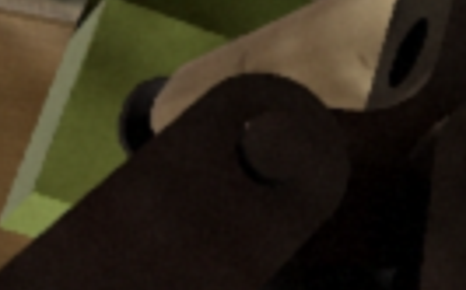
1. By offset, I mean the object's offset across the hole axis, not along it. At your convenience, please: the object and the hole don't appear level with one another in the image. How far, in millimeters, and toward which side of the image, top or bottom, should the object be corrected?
Toward the top, 1 mm
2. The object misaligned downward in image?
Yes
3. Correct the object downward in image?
No
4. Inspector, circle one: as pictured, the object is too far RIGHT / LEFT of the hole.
Left
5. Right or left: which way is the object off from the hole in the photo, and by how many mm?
Left, 2 mm
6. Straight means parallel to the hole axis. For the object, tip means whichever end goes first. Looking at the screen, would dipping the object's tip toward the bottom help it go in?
Yes
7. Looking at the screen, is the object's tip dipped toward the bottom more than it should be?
No
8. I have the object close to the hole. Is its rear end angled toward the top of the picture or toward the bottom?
Bottom
